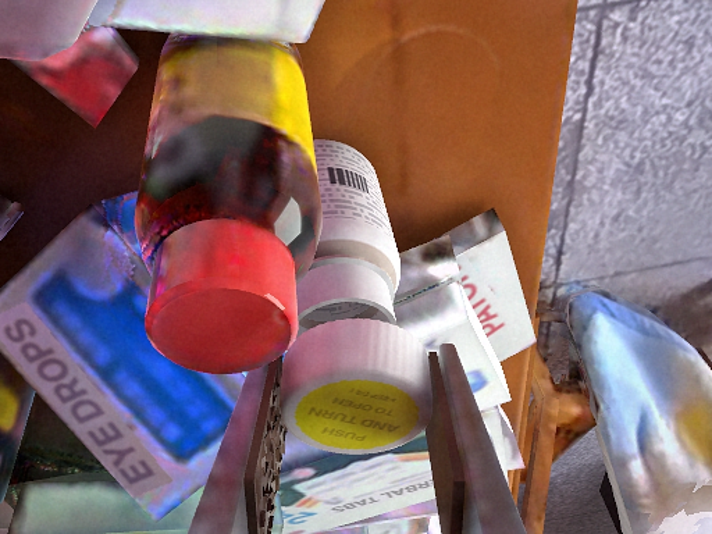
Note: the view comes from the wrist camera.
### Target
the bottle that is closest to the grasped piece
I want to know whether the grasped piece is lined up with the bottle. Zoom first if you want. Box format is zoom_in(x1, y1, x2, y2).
zoom_in(220, 190, 490, 460)
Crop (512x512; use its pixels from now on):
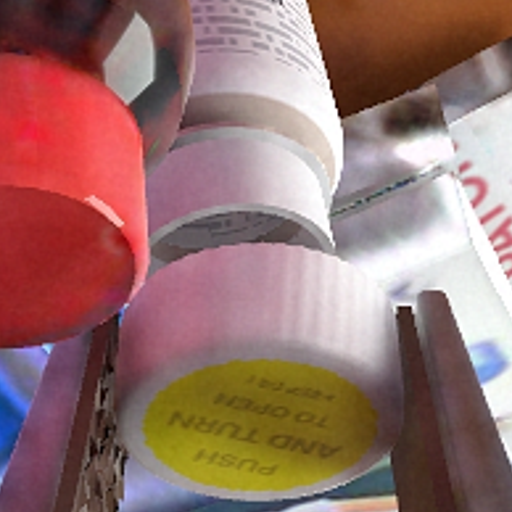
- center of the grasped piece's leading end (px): [258, 334]
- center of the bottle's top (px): [231, 278]
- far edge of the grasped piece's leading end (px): [271, 412]
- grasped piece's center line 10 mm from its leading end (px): [259, 396]
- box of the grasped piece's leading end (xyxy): [120, 242, 396, 413]
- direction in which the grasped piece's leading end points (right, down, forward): [-0.01, -0.69, 0.72]
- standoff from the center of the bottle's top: 0.0123 m
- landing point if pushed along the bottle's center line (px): [246, 265]
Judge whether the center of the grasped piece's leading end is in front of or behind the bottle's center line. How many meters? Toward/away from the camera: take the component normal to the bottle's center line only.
in front, 0.0022 m
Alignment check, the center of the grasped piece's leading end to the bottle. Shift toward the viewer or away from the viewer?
away
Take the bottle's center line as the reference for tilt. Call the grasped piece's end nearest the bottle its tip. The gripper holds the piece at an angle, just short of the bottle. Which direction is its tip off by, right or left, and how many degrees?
Right, 7 degrees
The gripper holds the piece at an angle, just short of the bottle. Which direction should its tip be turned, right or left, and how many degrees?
Left, 7 degrees
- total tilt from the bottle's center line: 7 degrees
